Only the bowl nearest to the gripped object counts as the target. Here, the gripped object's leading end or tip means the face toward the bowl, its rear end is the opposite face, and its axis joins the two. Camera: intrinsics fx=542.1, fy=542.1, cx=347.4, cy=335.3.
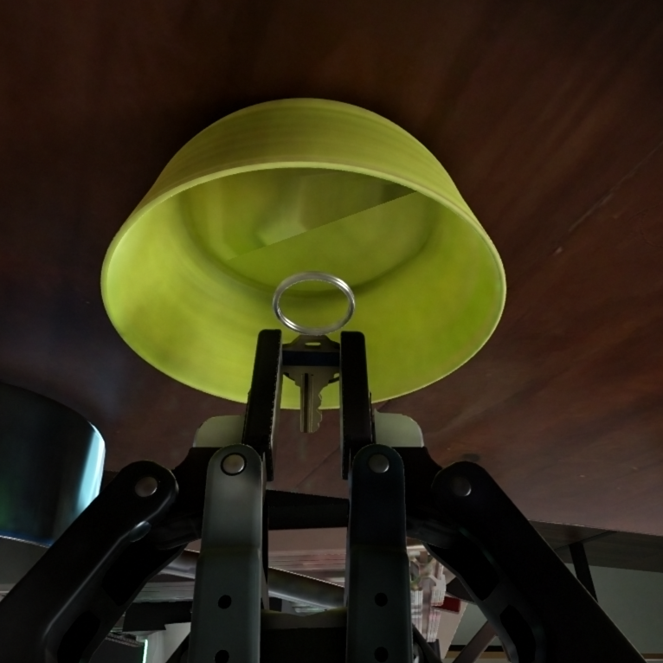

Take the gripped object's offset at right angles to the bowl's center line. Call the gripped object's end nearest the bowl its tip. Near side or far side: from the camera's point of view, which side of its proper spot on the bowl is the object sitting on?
Near side
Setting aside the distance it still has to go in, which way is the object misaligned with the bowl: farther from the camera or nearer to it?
Nearer
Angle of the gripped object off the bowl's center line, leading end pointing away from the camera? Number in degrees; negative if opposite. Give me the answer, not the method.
+9.0
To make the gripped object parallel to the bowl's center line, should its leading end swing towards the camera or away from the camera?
towards
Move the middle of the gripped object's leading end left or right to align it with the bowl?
left
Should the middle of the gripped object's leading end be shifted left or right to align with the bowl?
left
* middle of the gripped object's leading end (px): [314, 331]
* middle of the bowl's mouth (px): [308, 321]
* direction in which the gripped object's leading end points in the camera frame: [-0.03, -0.72, 0.69]
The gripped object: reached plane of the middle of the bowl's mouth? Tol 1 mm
no
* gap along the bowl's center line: 8 mm
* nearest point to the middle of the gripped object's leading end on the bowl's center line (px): [307, 344]
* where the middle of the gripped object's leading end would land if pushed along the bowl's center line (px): [314, 309]
